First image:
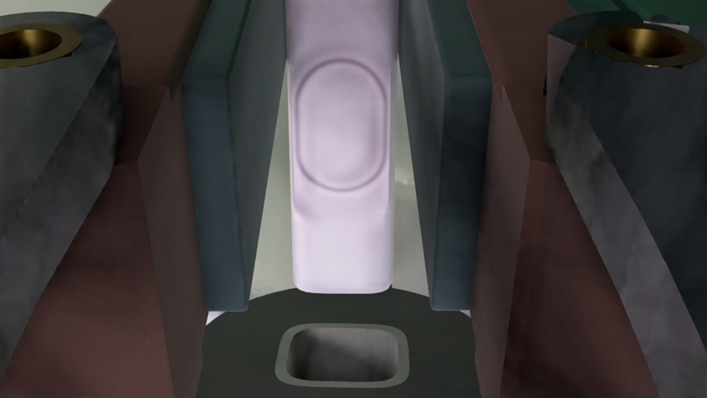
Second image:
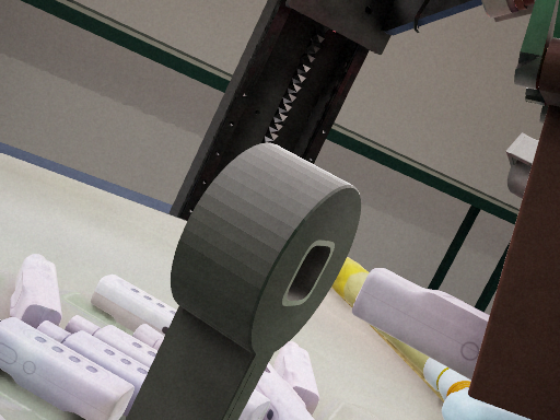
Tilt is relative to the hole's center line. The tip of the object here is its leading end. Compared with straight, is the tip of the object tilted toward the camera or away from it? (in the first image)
The tip is tilted 2.0° away from the camera.

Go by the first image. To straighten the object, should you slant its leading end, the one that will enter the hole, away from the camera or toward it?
toward

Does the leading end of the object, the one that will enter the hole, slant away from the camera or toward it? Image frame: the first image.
away

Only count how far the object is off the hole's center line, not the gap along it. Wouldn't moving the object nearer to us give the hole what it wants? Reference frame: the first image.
No

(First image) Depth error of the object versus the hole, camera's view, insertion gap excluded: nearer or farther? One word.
nearer

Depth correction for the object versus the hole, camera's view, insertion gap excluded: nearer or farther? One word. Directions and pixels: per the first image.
farther
